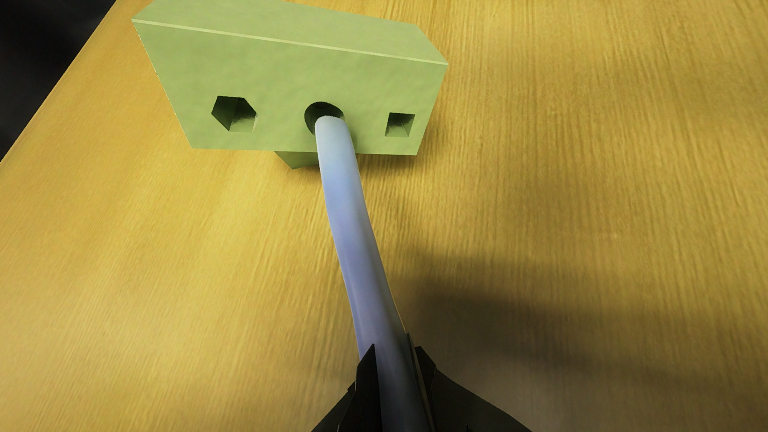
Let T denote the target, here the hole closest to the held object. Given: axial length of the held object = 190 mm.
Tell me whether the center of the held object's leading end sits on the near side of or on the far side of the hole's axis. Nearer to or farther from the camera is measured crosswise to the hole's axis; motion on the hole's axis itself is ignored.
Far side
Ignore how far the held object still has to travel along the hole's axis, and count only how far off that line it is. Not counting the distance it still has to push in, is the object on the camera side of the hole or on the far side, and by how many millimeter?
On the far side, 2 mm.
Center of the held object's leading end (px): (329, 126)
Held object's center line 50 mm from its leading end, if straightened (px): (340, 215)
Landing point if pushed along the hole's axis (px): (329, 124)
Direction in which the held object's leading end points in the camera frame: [-0.26, -0.83, 0.50]
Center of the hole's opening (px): (324, 120)
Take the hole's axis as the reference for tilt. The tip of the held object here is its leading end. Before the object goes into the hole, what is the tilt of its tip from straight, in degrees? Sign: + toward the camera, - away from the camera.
+6°
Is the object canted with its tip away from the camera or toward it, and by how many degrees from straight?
Tip toward the camera, 6°
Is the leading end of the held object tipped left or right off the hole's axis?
Left
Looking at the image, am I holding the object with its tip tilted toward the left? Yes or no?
Yes
